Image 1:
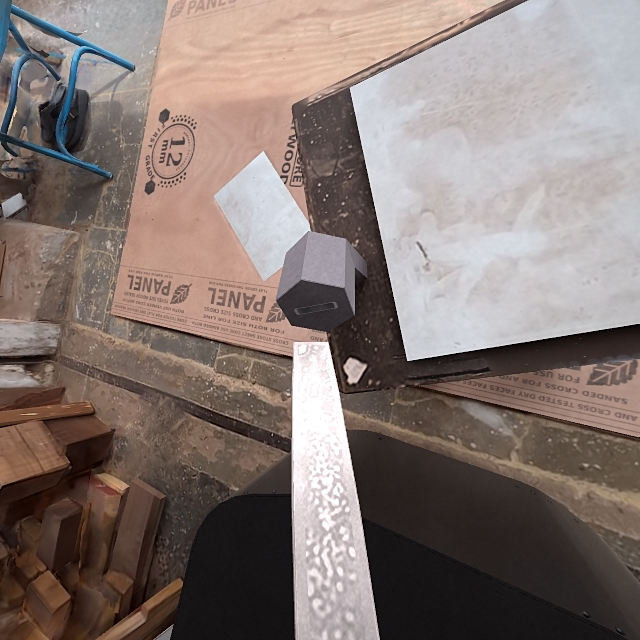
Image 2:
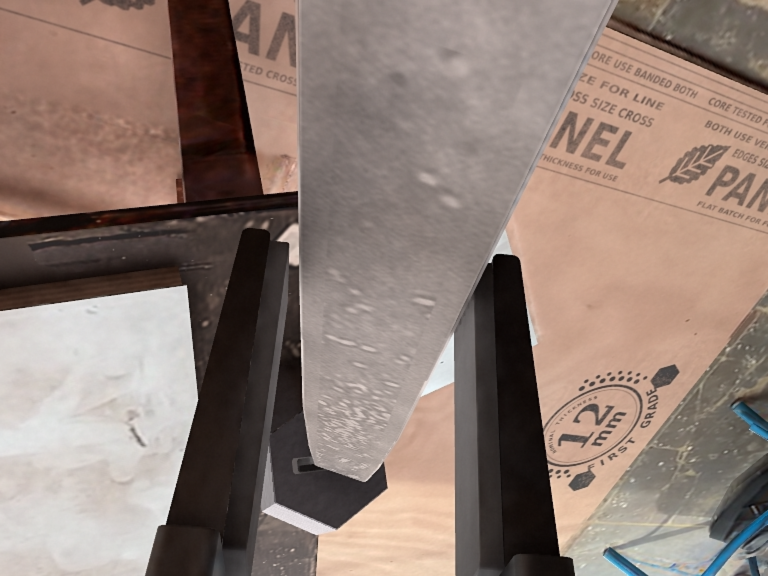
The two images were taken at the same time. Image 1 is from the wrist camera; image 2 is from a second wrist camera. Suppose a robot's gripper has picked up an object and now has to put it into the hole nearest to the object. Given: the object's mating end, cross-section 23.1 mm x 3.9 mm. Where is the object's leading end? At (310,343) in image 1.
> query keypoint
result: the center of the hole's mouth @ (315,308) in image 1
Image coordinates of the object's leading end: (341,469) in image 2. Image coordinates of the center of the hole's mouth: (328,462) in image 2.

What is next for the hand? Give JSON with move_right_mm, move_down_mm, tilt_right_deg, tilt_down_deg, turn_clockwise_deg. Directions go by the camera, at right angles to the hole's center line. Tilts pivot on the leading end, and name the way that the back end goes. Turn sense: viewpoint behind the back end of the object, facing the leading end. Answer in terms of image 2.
{"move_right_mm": 1.1, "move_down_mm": -6.4, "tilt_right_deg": 9, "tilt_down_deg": 4, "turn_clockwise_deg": -27}

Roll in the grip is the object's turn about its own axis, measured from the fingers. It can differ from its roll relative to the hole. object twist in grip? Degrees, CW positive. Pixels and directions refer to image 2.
+14.1°

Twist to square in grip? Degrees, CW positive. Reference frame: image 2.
-14.1°
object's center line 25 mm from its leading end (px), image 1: (314,384)
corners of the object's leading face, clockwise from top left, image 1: (293,341), (328,341), (328,344), (292,344)
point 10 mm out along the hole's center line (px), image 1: (314,320)
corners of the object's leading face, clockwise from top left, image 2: (316,456), (368,474), (366,482), (313,464)
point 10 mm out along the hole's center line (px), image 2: (333,458)
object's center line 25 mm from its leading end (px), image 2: (343,455)
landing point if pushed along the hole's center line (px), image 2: (325,478)
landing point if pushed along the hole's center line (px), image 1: (315,301)

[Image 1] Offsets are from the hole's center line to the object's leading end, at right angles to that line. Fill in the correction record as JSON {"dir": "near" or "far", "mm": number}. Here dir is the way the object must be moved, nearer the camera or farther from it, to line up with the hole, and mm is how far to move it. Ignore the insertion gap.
{"dir": "far", "mm": 6.5}

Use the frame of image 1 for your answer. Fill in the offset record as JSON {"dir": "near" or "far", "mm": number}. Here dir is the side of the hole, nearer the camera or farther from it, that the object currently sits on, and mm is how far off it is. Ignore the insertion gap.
{"dir": "near", "mm": 6.5}

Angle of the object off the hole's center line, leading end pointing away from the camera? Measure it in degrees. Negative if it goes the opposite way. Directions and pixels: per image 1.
-1.4
